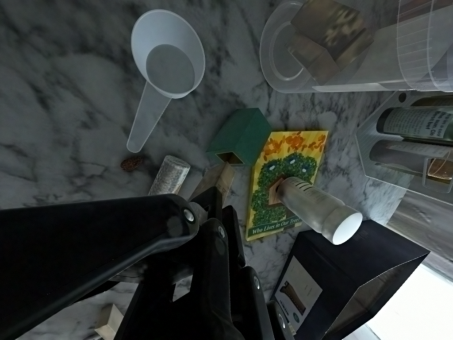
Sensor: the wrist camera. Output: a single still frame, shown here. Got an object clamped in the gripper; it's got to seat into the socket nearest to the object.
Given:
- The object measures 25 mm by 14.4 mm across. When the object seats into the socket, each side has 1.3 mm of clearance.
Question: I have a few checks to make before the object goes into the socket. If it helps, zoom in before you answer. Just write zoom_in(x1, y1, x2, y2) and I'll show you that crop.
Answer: zoom_in(180, 120, 280, 220)
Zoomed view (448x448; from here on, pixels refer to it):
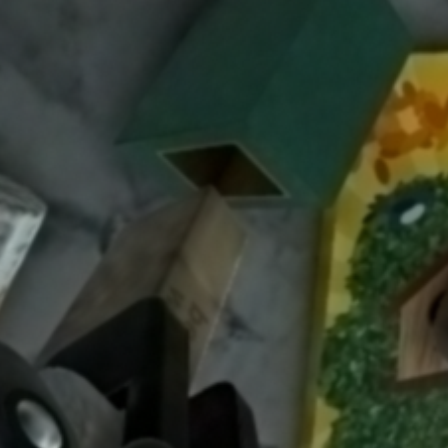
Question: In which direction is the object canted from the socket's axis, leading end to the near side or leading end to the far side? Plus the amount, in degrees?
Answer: 32 degrees to the far side
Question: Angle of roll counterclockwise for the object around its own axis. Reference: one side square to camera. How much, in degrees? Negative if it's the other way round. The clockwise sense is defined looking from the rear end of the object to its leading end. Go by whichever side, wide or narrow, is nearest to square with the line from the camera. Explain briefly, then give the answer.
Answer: Across its leading end, its midline runs from (165, 203) to (203, 254)
Square to the camera, that would run from (155, 213) to (214, 244)
So it's rolled about 32° clockwise
=> -32
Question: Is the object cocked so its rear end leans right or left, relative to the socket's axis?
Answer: right
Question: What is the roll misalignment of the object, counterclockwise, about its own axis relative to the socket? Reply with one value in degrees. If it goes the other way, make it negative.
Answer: 0
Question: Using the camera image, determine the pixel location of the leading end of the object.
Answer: (184, 229)
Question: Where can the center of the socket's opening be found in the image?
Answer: (219, 173)
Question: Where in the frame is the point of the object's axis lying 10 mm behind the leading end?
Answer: (170, 257)
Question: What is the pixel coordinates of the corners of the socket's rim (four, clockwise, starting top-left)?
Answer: (160, 153), (234, 143), (285, 195), (208, 197)
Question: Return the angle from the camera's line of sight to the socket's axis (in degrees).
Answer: 66
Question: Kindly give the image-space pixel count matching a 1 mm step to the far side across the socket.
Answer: 1.8
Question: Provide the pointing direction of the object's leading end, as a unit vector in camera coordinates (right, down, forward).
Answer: [0.27, -0.57, 0.78]
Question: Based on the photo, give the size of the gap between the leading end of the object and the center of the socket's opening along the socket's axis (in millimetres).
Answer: 14.8
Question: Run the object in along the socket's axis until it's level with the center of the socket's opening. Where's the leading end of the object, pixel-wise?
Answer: (217, 174)
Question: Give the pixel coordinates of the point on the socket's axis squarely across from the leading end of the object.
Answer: (187, 228)
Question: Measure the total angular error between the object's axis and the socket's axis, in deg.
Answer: 32
